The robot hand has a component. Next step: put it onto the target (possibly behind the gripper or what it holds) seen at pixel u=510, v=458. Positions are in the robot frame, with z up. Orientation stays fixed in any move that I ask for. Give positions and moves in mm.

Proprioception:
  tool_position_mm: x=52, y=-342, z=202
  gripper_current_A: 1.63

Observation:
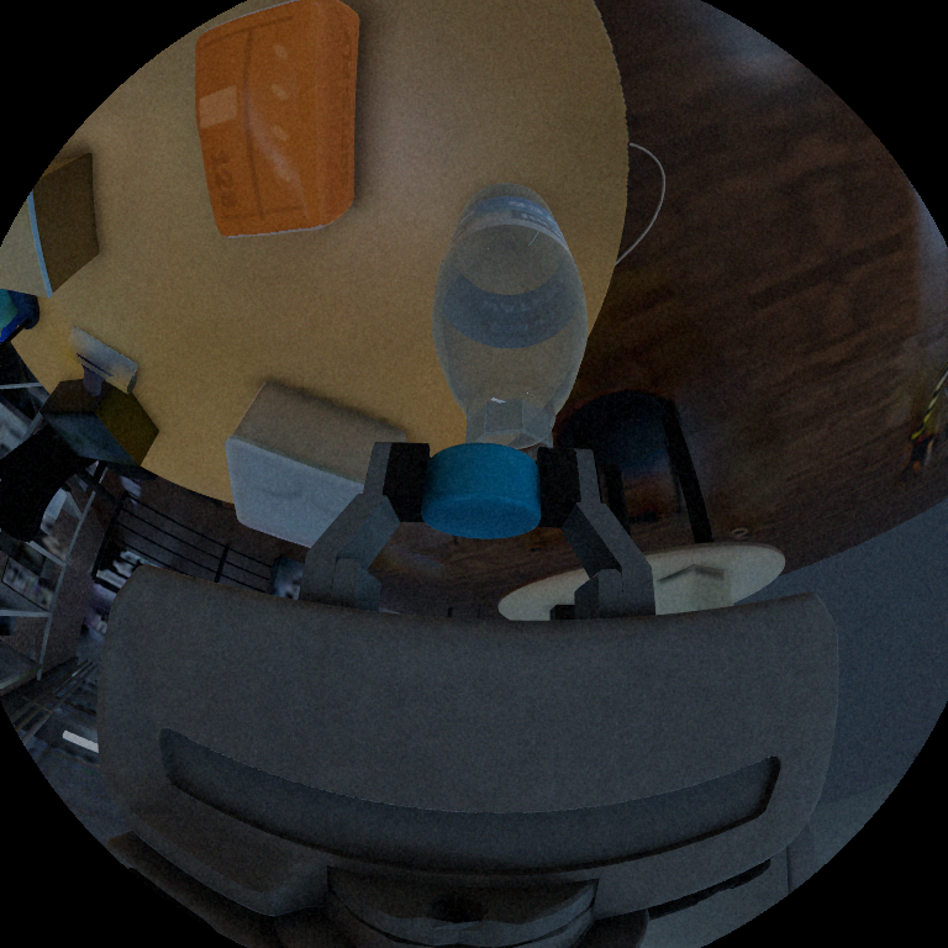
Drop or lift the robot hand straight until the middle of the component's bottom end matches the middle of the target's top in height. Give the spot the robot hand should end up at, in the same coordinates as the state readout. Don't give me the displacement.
x=52, y=-342, z=199
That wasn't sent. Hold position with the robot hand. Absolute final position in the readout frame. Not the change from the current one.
x=52, y=-342, z=202
